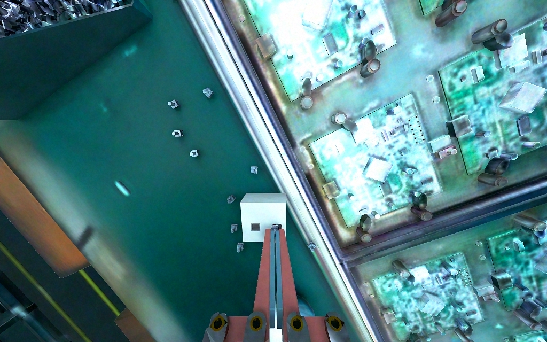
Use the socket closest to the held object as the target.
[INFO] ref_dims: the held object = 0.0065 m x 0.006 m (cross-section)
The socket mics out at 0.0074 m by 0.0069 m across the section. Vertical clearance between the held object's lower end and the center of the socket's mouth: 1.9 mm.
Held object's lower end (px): (275, 226)
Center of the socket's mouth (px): (277, 227)
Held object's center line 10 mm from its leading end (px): (274, 234)
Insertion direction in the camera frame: [0.08, -0.24, 0.97]
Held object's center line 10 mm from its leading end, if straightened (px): (274, 232)
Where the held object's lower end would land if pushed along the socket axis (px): (275, 225)
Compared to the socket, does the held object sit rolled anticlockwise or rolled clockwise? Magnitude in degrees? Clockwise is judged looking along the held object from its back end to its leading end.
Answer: Hard to tell from this view: somewhere between 22° clockwise and 16° anticlockwise. A closer look or another angle would help.
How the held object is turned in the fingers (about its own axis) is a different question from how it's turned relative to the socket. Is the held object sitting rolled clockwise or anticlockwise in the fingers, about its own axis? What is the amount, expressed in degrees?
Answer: Hard to tell from this view: somewhere between 8° clockwise and 29° anticlockwise. A closer look or another angle would help.
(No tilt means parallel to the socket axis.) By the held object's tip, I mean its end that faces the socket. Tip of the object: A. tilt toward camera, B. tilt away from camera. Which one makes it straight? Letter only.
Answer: B
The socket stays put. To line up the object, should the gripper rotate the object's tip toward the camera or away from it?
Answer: Rotate the tip 11° away from the camera.
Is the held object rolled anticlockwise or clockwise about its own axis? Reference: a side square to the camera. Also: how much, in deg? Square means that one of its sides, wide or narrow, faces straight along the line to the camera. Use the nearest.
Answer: Unclear from this view: somewhere between 24° clockwise and 14° anticlockwise. I'd look again from closer, or from another side.
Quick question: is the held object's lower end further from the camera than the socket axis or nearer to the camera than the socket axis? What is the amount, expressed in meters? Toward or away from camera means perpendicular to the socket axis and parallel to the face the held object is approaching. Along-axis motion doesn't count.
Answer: Nearer, 0.002 m
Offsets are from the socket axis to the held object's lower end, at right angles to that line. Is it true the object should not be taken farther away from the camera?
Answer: No
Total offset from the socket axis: 0.003 m
